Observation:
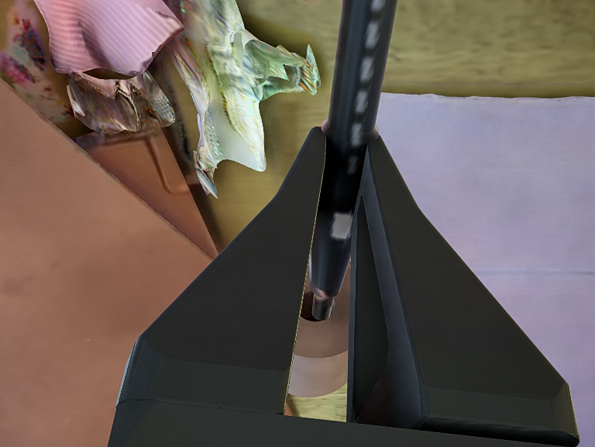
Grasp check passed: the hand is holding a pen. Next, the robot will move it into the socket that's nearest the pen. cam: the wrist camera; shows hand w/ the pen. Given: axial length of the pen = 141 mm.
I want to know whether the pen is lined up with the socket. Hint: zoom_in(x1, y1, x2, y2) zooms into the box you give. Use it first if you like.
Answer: zoom_in(200, 190, 410, 400)
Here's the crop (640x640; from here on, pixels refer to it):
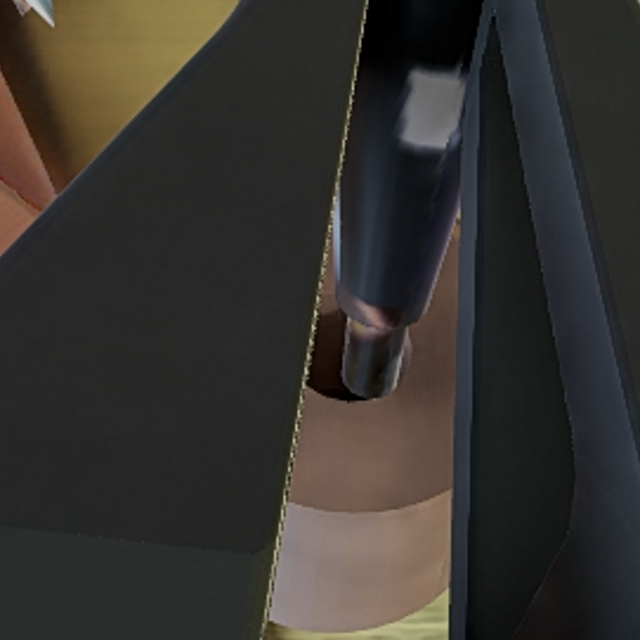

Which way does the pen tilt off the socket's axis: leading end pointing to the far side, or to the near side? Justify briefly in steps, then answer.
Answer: If it were straight, the pen would be seen about 30° from end-on
It's seen about 41° from end-on
Its back end leans 41 - 30 = 11° to the far side, so its leading end points to the near side
So: Near side

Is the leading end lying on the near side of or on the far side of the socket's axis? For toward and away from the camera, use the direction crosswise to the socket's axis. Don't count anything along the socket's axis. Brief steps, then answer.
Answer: Leading end at [369, 377], socket at [348, 346]
Gap along the axis ≈ 4.9 mm
Pushed straight in, it lands at [365, 401]
Its miss has a component of 52.0 px to the near side
Scale that way ≈ 8.57 px/mm
Offset = 52.0 / 8.57 = 6.1 mm
So: Near side

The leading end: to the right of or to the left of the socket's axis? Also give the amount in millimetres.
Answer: Right, 2.7 mm

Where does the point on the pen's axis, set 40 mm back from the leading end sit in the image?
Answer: [417, 62]

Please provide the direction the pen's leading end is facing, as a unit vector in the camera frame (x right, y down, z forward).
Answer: [-0.07, 0.76, 0.65]
